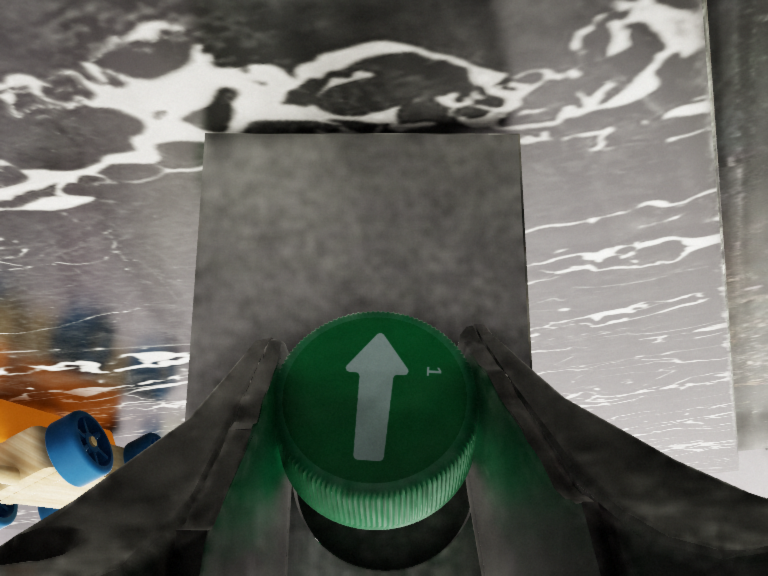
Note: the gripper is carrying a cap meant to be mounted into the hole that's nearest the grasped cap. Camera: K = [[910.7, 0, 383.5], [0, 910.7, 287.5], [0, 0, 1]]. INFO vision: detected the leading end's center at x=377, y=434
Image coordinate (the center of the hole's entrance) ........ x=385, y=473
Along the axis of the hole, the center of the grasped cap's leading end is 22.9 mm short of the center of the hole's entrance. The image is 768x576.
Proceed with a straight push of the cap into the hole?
No. Tilt the cap's tail end 15.2 deg toward the bottom of the picture, pivoting on its leading end. Shift the cap 1.3 mm to the right and 3.0 mm toward the bottom of the picture. Then push it straight in.
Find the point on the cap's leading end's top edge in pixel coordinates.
x=378, y=349
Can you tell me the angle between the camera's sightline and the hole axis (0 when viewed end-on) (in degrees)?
7.0
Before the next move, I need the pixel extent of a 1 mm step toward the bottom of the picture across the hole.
5.8
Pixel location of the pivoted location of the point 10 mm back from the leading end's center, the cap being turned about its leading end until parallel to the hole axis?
x=377, y=422
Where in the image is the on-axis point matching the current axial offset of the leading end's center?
x=386, y=454
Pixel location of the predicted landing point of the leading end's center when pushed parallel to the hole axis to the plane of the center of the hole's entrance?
x=377, y=456
